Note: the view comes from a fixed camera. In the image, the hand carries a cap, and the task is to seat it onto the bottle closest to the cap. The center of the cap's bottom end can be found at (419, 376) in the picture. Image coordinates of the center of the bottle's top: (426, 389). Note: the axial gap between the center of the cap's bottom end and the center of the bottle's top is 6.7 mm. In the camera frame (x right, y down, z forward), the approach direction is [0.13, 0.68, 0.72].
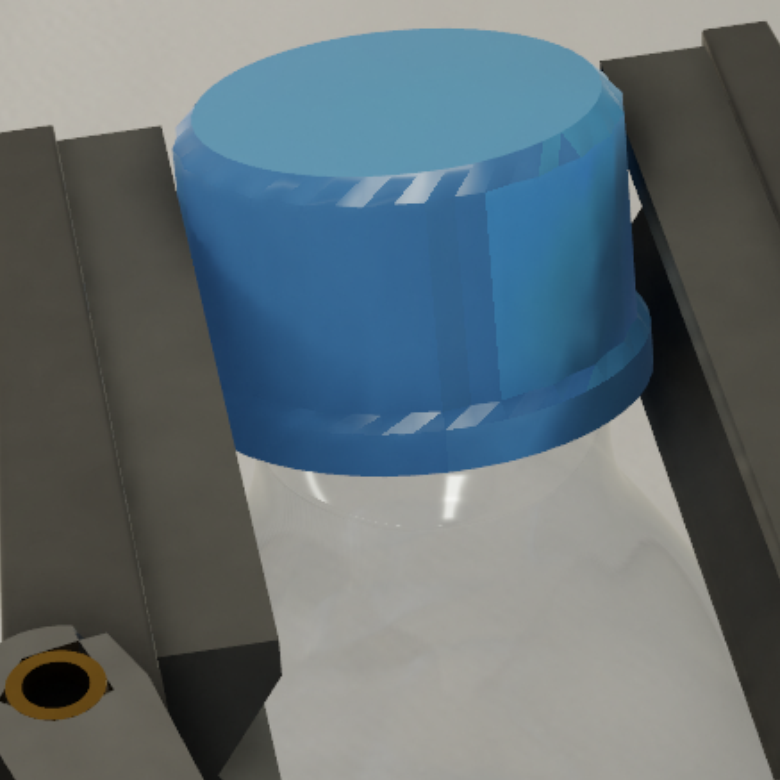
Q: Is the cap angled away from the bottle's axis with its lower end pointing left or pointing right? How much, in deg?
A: 0.4 deg right
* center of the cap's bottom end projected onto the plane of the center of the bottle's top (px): (424, 440)
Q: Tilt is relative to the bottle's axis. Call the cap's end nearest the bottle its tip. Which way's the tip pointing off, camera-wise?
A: Toward the camera.
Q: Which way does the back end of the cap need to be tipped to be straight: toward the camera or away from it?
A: The back end needs to be tipped toward the camera.
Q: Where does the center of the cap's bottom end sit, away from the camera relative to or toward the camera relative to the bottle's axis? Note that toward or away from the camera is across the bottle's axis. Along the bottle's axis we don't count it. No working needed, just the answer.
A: toward
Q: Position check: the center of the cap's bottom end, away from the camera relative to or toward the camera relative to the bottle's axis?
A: toward
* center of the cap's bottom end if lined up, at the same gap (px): (421, 325)
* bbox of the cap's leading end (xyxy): [188, 283, 653, 477]
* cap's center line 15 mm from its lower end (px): (401, 179)
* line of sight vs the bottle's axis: 43.5 deg
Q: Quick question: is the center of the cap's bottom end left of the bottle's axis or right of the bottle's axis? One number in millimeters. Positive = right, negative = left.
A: -0.4
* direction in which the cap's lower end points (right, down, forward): [0.12, 0.90, 0.41]
